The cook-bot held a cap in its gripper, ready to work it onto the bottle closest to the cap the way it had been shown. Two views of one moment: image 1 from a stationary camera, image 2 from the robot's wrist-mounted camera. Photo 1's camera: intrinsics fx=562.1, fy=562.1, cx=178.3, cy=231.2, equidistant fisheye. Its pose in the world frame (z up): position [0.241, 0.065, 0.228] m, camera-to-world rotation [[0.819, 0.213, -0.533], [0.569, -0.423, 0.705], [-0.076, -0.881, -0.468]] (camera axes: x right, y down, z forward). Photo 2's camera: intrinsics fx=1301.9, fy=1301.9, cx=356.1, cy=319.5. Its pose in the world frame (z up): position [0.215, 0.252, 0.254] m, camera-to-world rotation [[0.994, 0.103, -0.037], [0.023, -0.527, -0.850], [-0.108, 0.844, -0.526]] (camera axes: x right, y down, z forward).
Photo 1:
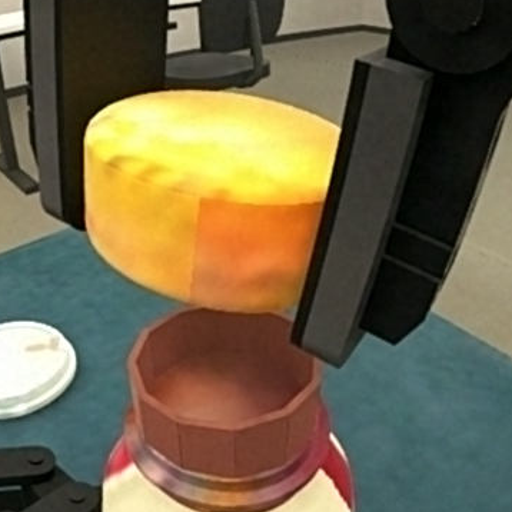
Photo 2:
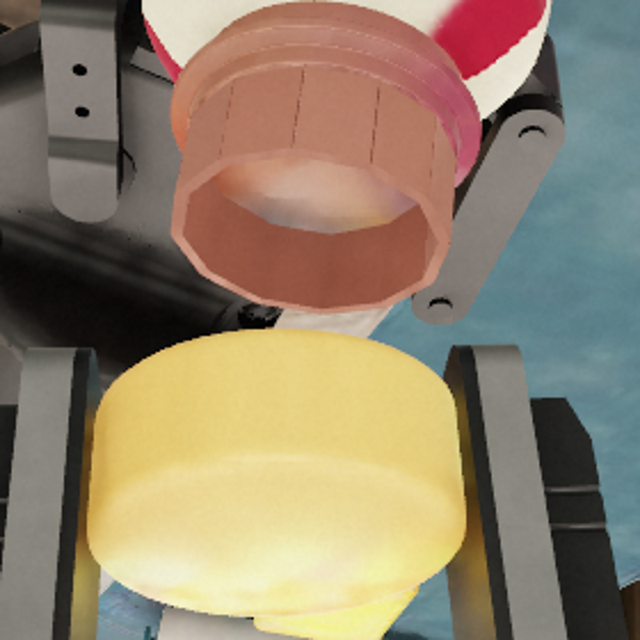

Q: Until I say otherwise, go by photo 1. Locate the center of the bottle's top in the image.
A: [225, 355]

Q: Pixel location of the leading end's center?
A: [220, 233]

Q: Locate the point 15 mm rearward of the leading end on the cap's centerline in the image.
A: [232, 139]

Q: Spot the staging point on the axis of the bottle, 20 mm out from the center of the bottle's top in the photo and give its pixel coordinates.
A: [221, 253]

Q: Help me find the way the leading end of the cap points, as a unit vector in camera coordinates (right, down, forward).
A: [-0.07, 0.84, 0.53]

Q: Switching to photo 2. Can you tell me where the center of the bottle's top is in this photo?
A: [308, 241]

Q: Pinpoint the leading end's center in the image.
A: [279, 411]

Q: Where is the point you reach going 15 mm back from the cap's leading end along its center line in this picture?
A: [283, 539]

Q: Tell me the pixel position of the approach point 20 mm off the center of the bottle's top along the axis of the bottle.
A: [285, 388]

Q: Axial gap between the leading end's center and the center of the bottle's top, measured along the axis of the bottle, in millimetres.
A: 23.1 mm

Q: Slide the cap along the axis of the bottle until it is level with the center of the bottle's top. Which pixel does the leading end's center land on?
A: [306, 239]

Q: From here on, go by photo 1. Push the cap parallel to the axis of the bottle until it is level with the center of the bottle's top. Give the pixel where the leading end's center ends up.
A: [225, 354]

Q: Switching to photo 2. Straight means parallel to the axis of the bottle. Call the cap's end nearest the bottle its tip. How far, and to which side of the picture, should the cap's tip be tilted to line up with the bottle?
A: 9° to the right

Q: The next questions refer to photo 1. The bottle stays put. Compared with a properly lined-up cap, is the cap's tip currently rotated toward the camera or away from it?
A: The tip is rotated 4° away from the camera.

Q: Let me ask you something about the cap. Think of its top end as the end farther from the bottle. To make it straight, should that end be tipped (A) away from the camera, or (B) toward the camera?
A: A
